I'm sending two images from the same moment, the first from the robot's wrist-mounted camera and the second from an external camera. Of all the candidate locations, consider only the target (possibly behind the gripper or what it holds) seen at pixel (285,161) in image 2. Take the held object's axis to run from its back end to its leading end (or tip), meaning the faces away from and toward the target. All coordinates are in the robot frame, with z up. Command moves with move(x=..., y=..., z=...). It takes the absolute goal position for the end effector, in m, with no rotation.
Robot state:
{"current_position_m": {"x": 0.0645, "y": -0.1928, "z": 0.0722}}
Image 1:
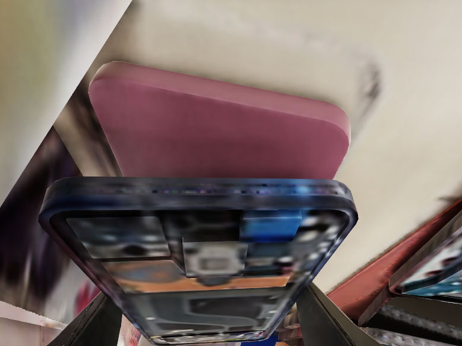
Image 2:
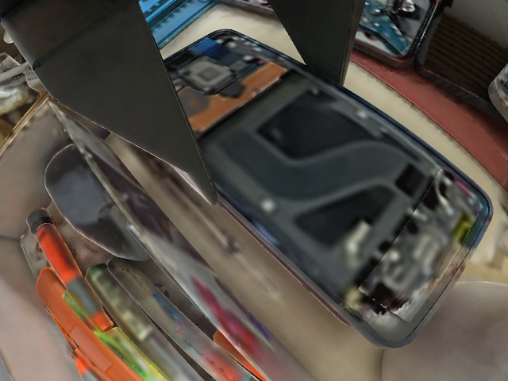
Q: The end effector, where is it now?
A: {"x": 0.0645, "y": -0.1928, "z": 0.0722}
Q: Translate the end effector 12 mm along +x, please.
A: move(x=0.0765, y=-0.1928, z=0.0722)
